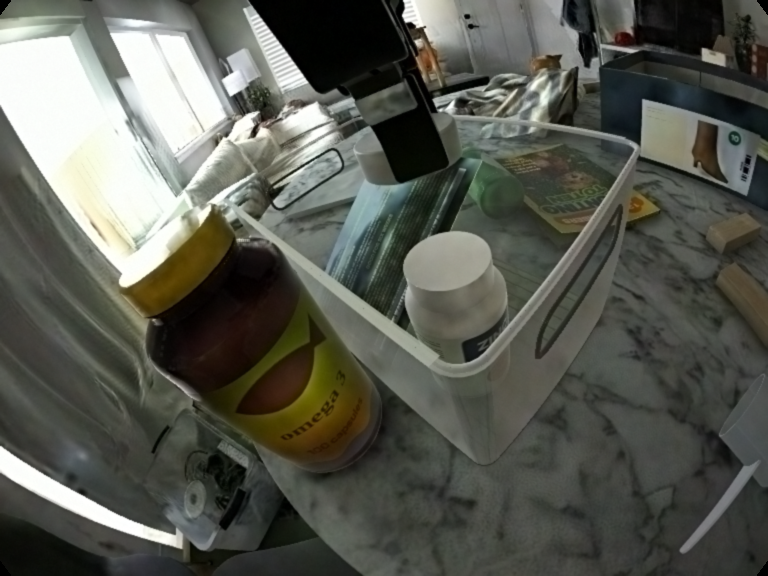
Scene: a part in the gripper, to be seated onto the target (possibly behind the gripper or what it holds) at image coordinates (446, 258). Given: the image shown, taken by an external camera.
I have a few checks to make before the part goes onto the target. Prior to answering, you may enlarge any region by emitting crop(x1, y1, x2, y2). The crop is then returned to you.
crop(320, 140, 530, 350)
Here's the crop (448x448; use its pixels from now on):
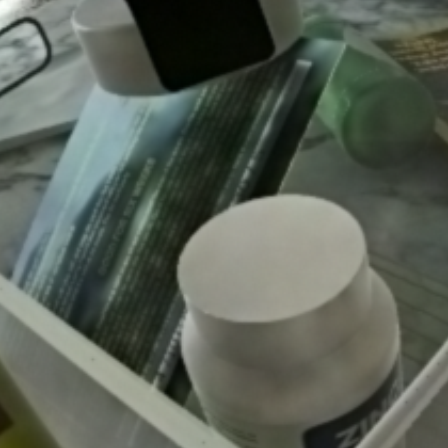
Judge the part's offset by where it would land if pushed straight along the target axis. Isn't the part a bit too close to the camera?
No
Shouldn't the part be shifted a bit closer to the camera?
Yes
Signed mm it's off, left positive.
3 mm
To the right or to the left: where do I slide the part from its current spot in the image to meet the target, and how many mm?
To the right, 3 mm
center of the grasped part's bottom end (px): [198, 44]
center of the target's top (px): [269, 252]
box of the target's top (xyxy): [177, 193, 364, 322]
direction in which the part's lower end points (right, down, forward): [0.33, 0.70, 0.64]
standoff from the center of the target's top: 38 mm
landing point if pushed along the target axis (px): [239, 183]
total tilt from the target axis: 1°
